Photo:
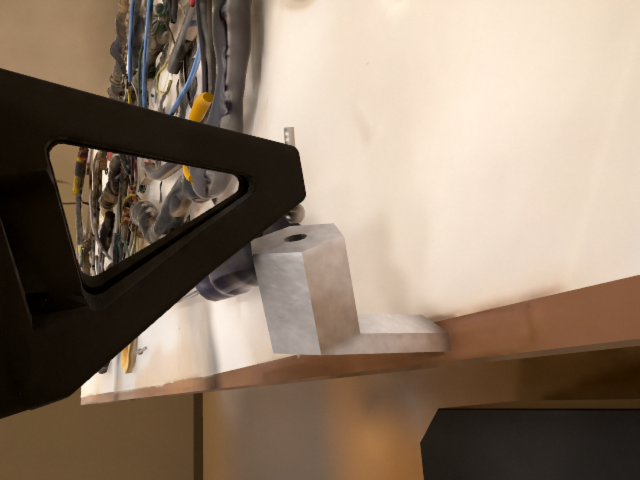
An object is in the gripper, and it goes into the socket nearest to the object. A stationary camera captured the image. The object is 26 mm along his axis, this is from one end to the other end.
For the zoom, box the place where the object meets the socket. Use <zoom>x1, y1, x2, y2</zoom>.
<zoom>200, 110, 390, 300</zoom>
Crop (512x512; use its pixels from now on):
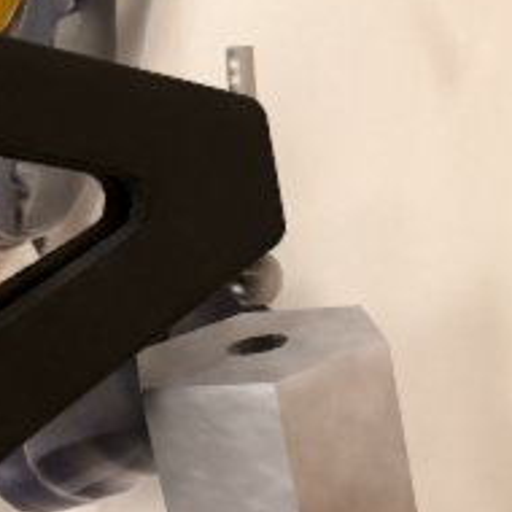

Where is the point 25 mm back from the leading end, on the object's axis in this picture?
[242, 56]

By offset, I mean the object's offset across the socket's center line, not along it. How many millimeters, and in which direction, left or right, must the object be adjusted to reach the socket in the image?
0.8 mm, left

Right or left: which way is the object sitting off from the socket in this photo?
right

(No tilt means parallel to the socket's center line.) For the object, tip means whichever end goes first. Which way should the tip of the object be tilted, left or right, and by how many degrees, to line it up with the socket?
Right, 7.3 degrees

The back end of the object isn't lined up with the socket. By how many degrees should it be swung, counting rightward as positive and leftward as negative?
-7.3°

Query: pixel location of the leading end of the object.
[257, 303]

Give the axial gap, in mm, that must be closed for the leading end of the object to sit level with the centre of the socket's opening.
4.3 mm

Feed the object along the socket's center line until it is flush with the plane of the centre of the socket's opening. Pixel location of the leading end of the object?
[264, 343]

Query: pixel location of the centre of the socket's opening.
[256, 344]

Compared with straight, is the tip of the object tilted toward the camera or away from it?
The tip is tilted 8.5° toward the camera.

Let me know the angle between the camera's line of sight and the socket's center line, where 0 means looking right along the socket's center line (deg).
74.3°

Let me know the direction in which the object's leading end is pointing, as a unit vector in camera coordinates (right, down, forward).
[0.05, 0.99, 0.13]

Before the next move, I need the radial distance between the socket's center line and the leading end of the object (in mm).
0.8 mm
